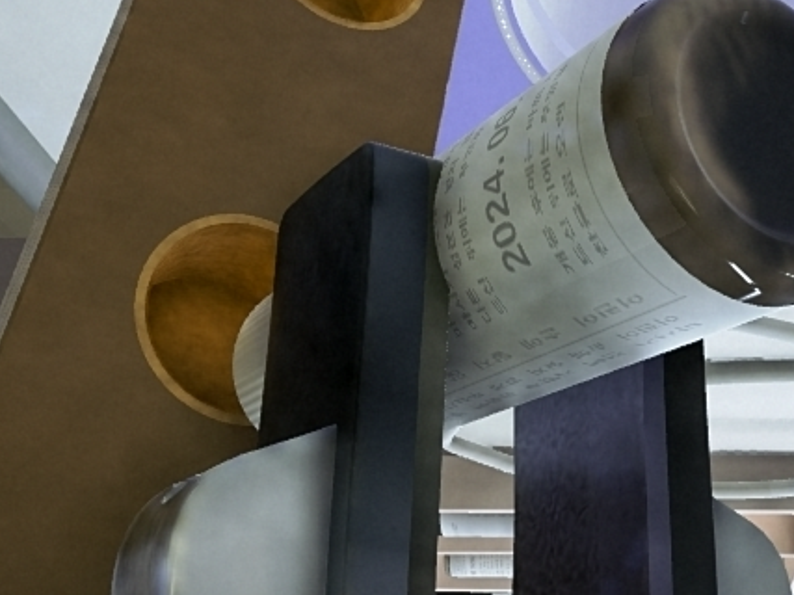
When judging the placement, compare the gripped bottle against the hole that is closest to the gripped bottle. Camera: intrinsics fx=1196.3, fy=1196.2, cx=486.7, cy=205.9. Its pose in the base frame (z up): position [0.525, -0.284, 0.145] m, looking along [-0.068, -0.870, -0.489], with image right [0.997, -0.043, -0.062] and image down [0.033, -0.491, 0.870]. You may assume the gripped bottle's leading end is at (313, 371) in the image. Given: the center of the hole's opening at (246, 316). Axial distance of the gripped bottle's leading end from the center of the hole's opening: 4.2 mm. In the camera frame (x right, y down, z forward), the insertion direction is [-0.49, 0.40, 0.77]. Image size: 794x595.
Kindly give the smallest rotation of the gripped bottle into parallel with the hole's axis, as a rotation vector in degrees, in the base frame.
[-3, 2, 2]
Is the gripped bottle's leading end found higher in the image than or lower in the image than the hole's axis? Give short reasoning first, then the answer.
Leading end at (313, 371), hole at (246, 316)
Gap along the axis ≈ 4.2 mm
Pushed straight in, it lands at (300, 381)
Its miss has a component of 54.8 px toward the bottom of the picture
Scale that way ≈ 7.75 px/mm
Offset = 54.8 / 7.75 = 7.1 mm
Final answer: lower
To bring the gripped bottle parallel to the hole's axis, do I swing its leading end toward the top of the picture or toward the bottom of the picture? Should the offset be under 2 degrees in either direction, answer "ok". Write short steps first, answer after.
Leading end at (313, 371)
50 mm back along its center line: (547, 245)
If it were straight, that would be at (533, 204)
The difference has a component of 36.6 px toward the bottom of the picture
At about 10.32 px/mm, that's 36.6 / 10.32 = 3.5 mm
Its back end leans asin(3.5 / 50) = 4° that way, so its leading end points toward the top of the picture
Final answer: down
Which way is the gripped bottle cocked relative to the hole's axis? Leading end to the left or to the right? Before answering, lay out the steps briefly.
Leading end at (313, 371)
50 mm back along its center line: (547, 245)
If it were straight, that would be at (533, 204)
The difference has a component of 15.1 px to the right
At about 10.1 px/mm, that's 15.1 / 10.1 = 1.5 mm
Its back end leans asin(1.5 / 50) = 2° that way, so its leading end points to the left
Final answer: left
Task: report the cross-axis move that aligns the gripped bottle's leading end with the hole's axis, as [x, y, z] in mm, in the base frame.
[-6.8, 4.3, -6.5]
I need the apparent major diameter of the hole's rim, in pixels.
204 px
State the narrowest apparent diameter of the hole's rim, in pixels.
183 px
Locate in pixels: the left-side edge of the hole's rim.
(145, 296)
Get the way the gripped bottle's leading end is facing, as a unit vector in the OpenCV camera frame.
[-0.52, 0.33, 0.79]
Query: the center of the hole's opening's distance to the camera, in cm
15.0 cm
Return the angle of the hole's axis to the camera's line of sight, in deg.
27 degrees
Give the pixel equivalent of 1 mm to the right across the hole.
8.0
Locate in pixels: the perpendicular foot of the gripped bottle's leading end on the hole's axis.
(258, 304)
